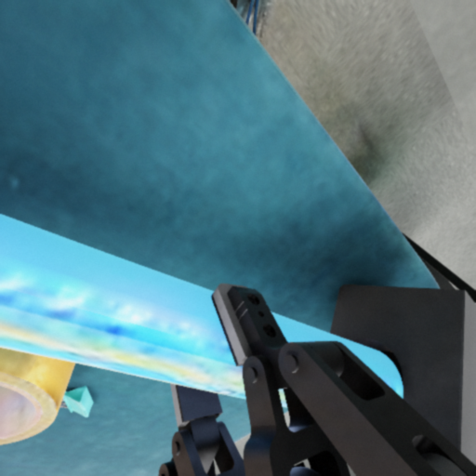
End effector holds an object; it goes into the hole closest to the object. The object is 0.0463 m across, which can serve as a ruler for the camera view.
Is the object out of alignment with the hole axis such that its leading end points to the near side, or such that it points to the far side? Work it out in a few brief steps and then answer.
Leading end at (369, 384)
50 mm back along its center line: (315, 368)
If it were straight, that would be at (329, 365)
The difference has a component of 13.5 px to the far side
At about 1.54 px/mm, that's 13.5 / 1.54 = 8.8 mm
Its back end leans asin(8.8 / 50) = 10° that way, so its leading end points to the near side
So: Near side
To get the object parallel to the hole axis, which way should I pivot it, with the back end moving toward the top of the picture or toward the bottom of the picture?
Up
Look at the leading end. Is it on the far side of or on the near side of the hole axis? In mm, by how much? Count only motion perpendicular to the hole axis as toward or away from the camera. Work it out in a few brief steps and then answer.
Leading end at (369, 384), hole at (365, 372)
Gap along the axis ≈ 4.4 mm
Pushed straight in, it lands at (372, 386)
Its miss has a component of 10.5 px to the near side
Scale that way ≈ 1.53 px/mm
Offset = 10.5 / 1.53 = 6.9 mm
So: 6.9 mm to the near side
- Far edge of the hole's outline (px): (337, 359)
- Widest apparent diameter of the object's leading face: 79 px
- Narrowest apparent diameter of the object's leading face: 60 px
